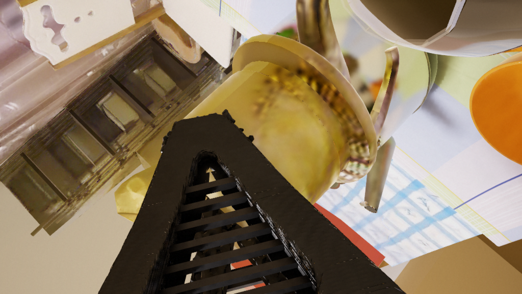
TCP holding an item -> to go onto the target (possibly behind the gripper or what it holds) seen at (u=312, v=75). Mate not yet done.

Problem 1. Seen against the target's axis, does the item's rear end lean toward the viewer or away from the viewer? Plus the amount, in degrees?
1° toward
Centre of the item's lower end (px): (305, 107)
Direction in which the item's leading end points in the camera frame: [0.67, -0.64, 0.37]
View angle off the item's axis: 60°
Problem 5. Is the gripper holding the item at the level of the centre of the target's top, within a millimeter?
No
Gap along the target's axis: 11 mm
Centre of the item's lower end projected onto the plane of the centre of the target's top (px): (324, 89)
